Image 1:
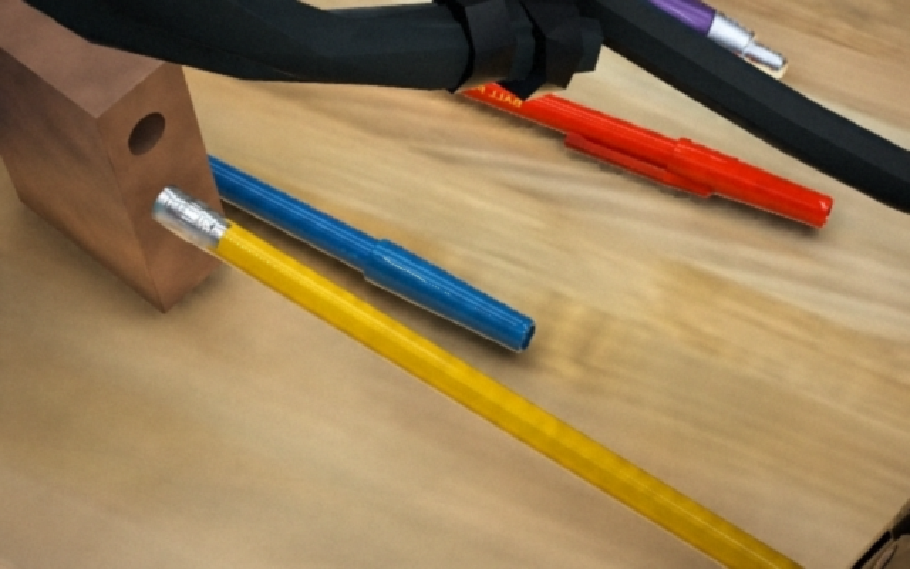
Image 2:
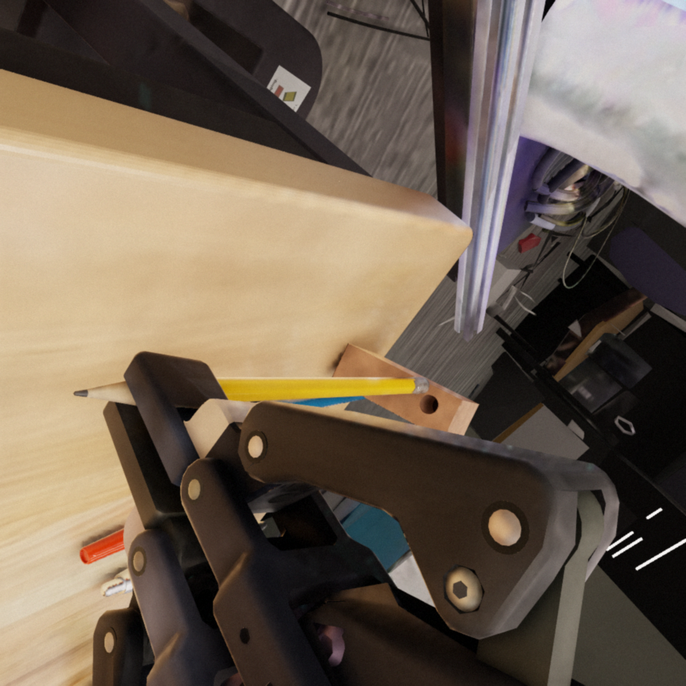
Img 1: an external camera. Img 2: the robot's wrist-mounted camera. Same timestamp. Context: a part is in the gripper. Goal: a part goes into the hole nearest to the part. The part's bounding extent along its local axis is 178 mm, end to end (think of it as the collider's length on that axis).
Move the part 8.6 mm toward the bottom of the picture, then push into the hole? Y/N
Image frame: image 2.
No. Swing the part's back end 11.2° to the right and 4.1° toward the top of the picture, pivoting on its leading end. Then make that move, and guide it straight in.
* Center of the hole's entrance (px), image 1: (146, 134)
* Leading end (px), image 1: (163, 202)
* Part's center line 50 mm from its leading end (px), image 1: (379, 333)
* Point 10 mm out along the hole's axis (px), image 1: (181, 160)
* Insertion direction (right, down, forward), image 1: [-0.73, -0.53, 0.43]
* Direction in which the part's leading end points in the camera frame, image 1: [-0.83, -0.50, 0.25]
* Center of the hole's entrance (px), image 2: (428, 404)
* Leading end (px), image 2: (422, 385)
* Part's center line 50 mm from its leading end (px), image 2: (368, 386)
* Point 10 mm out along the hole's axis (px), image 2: (423, 403)
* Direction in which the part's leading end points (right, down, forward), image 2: [0.55, 0.05, 0.83]
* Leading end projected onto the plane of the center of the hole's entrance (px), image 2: (428, 387)
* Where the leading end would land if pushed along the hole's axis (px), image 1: (122, 171)
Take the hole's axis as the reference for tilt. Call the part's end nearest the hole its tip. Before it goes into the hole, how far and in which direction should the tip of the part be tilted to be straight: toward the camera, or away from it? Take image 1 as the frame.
10.7° away from the camera
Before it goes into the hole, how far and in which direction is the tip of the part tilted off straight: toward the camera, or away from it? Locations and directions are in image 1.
10.7° toward the camera
